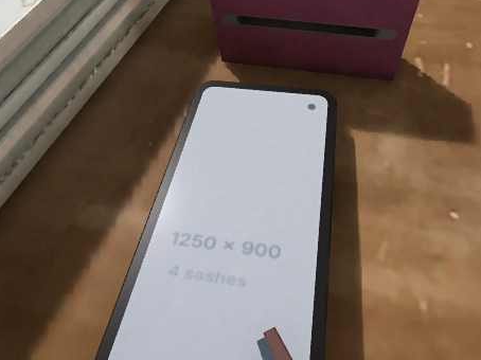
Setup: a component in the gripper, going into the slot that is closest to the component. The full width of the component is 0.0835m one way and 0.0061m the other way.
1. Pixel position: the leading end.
(267, 86)
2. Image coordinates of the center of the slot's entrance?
(306, 26)
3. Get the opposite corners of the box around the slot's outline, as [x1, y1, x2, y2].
[236, 15, 380, 37]
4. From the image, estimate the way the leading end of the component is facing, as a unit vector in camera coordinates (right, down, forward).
[0.15, -0.74, 0.65]
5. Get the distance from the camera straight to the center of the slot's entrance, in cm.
24.2 cm
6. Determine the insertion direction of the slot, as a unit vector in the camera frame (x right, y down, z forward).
[0.19, -0.80, 0.57]
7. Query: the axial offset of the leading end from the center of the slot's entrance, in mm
30.2 mm
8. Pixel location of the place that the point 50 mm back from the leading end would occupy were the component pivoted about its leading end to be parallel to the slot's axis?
(249, 159)
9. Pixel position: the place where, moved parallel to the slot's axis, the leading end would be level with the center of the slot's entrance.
(276, 50)
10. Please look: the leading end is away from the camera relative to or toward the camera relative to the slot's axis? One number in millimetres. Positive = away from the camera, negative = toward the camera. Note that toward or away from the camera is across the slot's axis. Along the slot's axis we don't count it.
25.8
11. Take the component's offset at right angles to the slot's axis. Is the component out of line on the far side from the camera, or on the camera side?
On the far side from the camera, 25.8 mm.
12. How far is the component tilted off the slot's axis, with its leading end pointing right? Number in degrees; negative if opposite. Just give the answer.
-1
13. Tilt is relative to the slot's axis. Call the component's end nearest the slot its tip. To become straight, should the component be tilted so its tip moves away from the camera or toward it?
It should be tilted so its tip moves toward the camera.
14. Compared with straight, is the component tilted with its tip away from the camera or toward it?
It's tilted with its tip away from the camera.
